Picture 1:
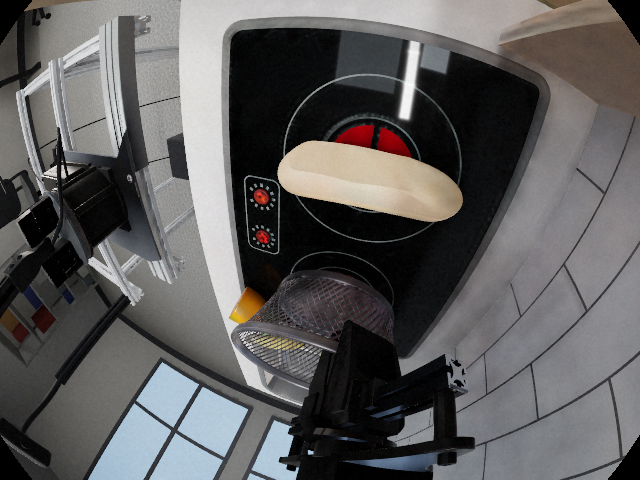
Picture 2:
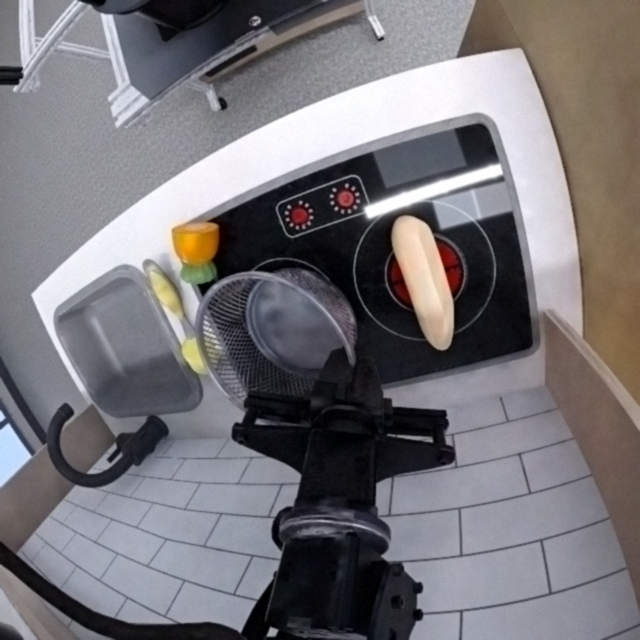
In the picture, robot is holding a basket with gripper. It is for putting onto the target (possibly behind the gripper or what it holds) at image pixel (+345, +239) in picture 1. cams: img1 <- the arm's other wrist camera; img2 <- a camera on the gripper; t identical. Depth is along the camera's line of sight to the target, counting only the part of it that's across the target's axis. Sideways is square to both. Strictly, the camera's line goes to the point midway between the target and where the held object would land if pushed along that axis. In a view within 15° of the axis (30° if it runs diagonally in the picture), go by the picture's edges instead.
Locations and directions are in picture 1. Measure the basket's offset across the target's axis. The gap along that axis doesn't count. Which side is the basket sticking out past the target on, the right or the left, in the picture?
right
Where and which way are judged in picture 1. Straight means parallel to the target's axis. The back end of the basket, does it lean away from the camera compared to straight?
Yes
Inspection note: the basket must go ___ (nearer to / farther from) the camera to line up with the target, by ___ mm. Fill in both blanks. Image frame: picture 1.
Nearer to, 36 mm
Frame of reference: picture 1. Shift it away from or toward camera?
Toward
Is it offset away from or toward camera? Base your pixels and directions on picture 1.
Away
